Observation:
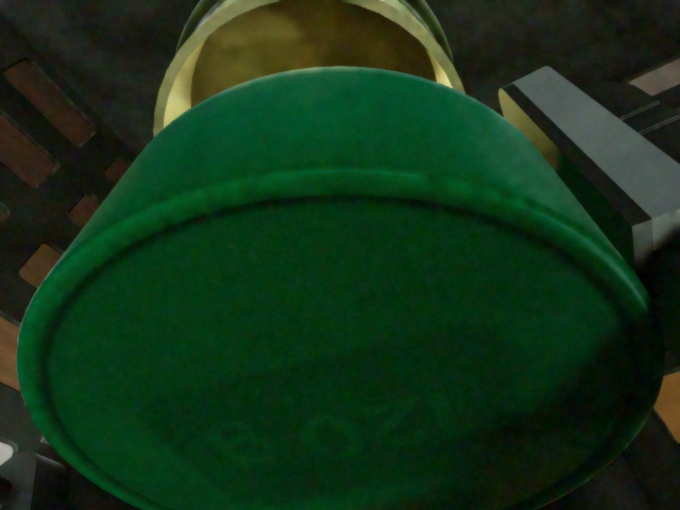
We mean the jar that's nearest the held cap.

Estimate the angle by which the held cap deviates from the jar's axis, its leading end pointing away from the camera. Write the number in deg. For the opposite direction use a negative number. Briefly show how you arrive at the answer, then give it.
Leading end at (340, 301)
20 mm back along its center line: (341, 419)
If it were straight, that would be at (346, 423)
The difference has a component of 3.7 px closer to the camera
At about 4.36 px/mm, that's 3.7 / 4.36 = 0.8 mm
Its rear end leans asin(0.8 / 20) = 2° that way, so its leading end points farther from the camera
So: 2
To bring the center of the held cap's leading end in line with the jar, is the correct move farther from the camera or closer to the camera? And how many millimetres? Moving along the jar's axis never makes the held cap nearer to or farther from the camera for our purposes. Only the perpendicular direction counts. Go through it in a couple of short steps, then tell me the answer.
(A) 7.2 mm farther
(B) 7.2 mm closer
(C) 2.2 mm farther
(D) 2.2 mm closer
Leading end at (340, 301), jar at (316, 167)
Gap along the axis ≈ 29.9 mm
Pushed straight on, it lands at (334, 198)
Its miss has a component of 30.9 px farther from the camera
Scale that way ≈ 4.3 px/mm
Offset = 30.9 / 4.3 = 7.2 mm
So: B
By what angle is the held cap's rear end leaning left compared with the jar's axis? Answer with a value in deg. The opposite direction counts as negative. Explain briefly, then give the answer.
Leading end at (340, 301)
20 mm back along its center line: (341, 419)
If it were straight, that would be at (346, 423)
The difference has a component of 5.5 px left
At about 8.47 px/mm, that's 5.5 / 8.47 = 0.6 mm
Its rear end leans asin(0.6 / 20) = 2° that way, so its leading end points right
So: 2
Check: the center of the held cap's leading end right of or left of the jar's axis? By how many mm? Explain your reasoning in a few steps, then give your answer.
Leading end at (340, 301), jar at (316, 167)
Gap along the axis ≈ 29.9 mm
Pushed straight on, it lands at (334, 198)
Its miss has a component of 18.3 px right
Scale that way ≈ 4.9 px/mm
Offset = 18.3 / 4.9 = 3.7 mm
So: 3.7 mm right
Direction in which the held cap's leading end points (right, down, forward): [0.00, -0.61, 0.79]
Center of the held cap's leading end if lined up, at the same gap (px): (314, 267)
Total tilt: 3 deg
